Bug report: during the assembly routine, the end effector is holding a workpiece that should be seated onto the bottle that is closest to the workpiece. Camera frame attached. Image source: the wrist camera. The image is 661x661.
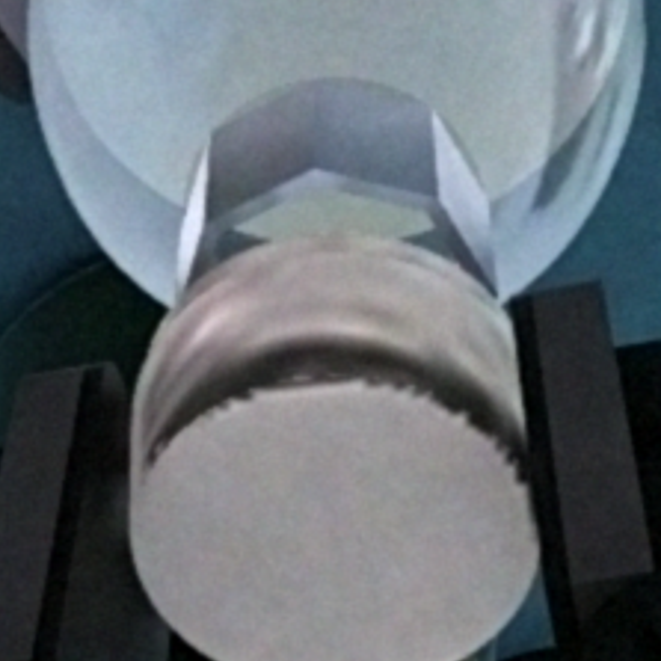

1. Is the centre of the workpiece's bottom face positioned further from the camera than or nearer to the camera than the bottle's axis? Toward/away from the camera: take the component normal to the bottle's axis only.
Further

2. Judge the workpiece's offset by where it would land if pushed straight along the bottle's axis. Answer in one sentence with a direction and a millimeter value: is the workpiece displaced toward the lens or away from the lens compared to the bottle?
It is displaced 3.9 mm away from the lens.
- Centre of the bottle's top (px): [333, 312]

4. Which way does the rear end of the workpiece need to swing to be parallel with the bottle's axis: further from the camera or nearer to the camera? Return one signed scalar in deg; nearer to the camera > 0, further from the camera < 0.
1
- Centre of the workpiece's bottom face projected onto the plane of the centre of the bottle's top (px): [335, 353]
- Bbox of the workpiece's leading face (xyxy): [144, 230, 528, 543]
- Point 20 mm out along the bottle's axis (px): [333, 459]
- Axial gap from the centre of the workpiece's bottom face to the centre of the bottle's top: 5.8 mm
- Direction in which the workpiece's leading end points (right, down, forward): [0.06, -0.59, 0.80]
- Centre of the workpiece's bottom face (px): [334, 394]
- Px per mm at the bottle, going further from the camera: 10.7
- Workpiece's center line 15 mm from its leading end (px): [335, 511]
